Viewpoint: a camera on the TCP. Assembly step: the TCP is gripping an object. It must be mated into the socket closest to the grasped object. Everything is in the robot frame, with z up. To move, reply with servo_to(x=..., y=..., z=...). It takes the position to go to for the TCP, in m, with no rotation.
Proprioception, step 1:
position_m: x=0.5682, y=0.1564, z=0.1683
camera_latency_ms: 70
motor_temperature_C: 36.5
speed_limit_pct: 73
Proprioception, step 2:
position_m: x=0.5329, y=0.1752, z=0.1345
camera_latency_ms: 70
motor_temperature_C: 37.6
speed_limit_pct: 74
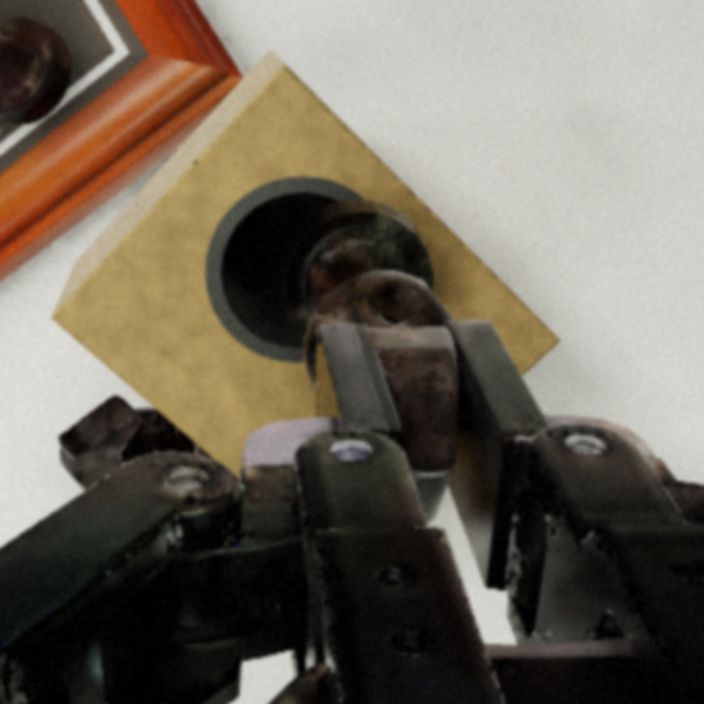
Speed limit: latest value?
74%
